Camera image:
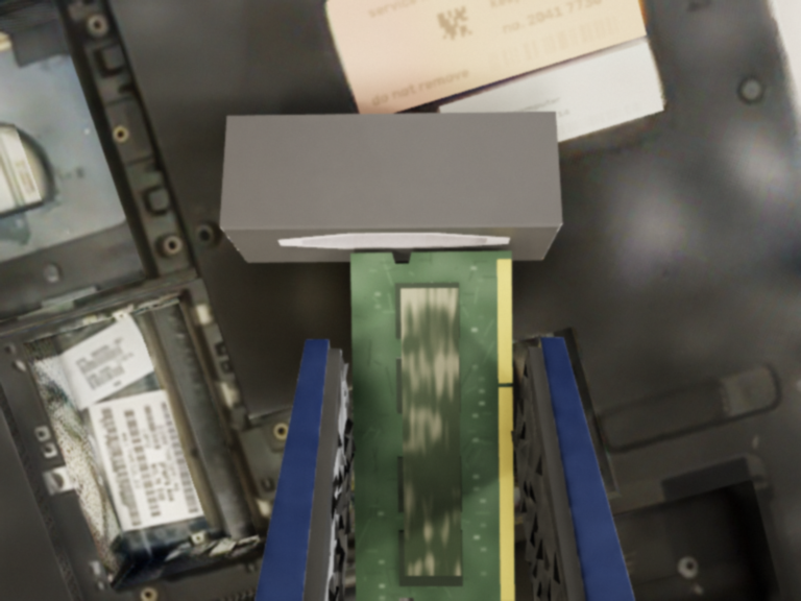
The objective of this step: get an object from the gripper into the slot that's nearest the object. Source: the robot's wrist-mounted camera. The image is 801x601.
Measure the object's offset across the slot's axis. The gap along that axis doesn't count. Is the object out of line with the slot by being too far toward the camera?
No
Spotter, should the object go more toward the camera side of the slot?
Yes
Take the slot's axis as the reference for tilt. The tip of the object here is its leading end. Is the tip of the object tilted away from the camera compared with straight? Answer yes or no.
no
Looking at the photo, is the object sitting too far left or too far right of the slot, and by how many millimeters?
Too far right, 6.6 mm
